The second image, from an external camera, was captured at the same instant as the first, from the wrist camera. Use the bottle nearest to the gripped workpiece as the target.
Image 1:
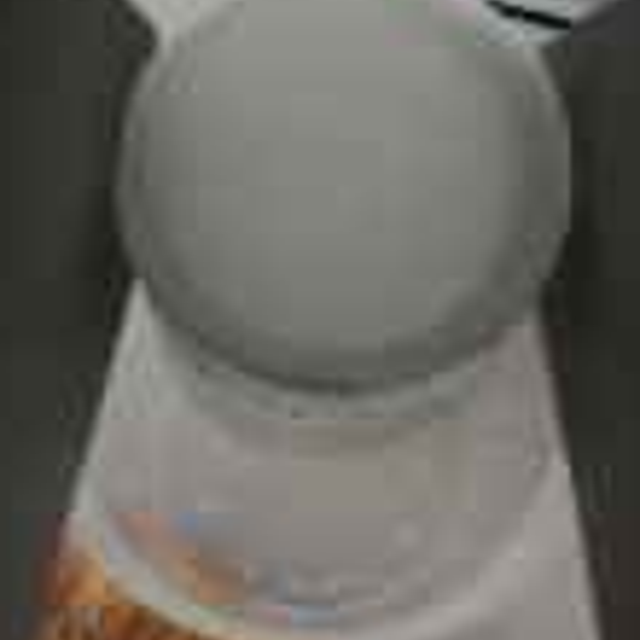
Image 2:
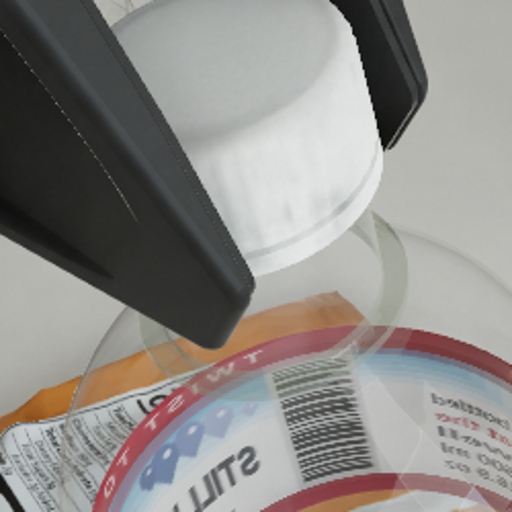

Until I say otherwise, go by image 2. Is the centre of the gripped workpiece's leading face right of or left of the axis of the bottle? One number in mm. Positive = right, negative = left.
0.3

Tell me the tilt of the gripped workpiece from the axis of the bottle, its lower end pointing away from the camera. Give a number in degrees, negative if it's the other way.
-2

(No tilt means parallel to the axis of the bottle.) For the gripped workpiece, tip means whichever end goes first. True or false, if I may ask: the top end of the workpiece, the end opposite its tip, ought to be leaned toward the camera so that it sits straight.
True
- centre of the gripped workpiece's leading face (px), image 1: (340, 220)
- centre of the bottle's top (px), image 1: (332, 276)
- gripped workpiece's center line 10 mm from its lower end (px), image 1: (344, 184)
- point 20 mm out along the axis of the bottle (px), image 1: (341, 212)
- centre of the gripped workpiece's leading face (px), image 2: (241, 179)
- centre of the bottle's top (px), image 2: (269, 284)
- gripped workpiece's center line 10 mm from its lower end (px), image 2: (217, 101)
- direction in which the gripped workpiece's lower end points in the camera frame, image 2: [0.25, 0.68, 0.69]
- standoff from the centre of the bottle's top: 15.7 mm
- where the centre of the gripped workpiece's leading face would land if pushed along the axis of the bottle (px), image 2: (273, 287)
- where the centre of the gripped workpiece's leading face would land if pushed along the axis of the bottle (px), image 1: (333, 269)
